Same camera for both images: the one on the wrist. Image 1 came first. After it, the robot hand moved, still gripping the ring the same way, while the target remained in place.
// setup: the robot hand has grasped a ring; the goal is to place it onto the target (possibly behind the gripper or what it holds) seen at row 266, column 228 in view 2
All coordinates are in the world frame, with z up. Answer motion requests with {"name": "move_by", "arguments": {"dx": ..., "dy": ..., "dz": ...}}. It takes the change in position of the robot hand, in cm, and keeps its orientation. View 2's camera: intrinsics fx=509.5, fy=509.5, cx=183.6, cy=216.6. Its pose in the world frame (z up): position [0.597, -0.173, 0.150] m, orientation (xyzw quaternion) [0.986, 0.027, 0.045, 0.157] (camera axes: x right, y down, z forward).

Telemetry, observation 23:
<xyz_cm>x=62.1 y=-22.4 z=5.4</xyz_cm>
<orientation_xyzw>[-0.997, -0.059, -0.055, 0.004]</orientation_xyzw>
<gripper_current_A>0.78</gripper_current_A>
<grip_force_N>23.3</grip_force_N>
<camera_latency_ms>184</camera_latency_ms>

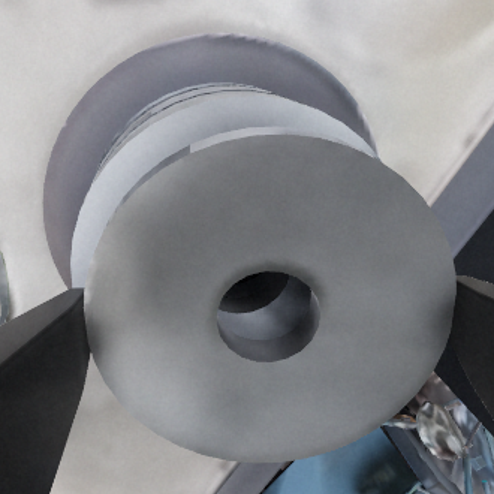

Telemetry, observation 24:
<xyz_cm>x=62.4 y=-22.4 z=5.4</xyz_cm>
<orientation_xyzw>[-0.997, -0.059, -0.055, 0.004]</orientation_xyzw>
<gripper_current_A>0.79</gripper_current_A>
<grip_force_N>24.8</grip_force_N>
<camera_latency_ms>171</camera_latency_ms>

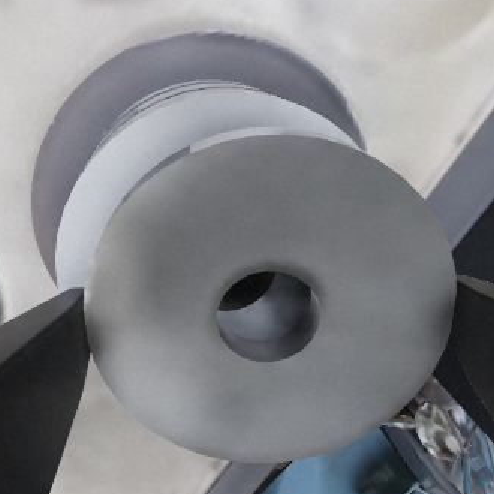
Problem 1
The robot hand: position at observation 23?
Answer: x=62.1 y=-22.4 z=5.4
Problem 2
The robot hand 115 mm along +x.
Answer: {"name": "move_by", "arguments": {"dx": 11.5, "dy": 0.0, "dz": 0.0}}
